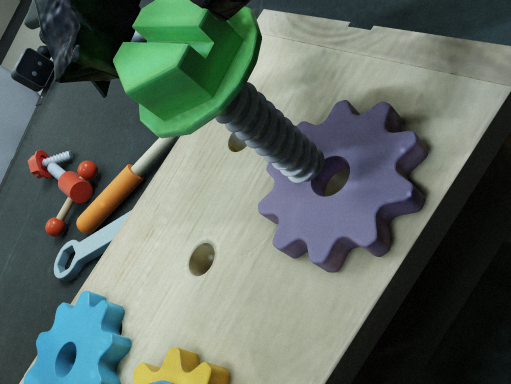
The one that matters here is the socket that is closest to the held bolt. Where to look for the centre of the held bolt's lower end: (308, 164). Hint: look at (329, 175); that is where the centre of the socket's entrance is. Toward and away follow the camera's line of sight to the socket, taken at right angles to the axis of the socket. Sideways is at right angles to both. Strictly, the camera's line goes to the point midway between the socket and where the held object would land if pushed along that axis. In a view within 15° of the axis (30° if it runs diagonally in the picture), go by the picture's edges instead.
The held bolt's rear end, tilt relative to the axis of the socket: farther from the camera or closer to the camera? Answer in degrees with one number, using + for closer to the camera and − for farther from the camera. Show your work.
If it were straight, the held bolt would be seen about 45° from end-on
It's seen about 43° from end-on
Its rear end leans 45 - 43 = 2° closer to the camera, so its leading end points farther from the camera
=> 2
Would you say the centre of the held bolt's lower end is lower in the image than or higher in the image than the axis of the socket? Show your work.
Leading end at (308, 164), socket at (329, 175)
Gap along the axis ≈ 10.9 mm
Pushed straight in, it lands at (328, 181)
Its miss has a component of 5.2 px down in the image
Scale that way ≈ 3.39 px/mm
Offset = 5.2 / 3.39 = 1.5 mm
=> lower
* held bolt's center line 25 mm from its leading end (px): (256, 119)
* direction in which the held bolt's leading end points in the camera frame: [0.58, 0.41, 0.70]
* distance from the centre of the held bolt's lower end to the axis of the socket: 1.8 mm
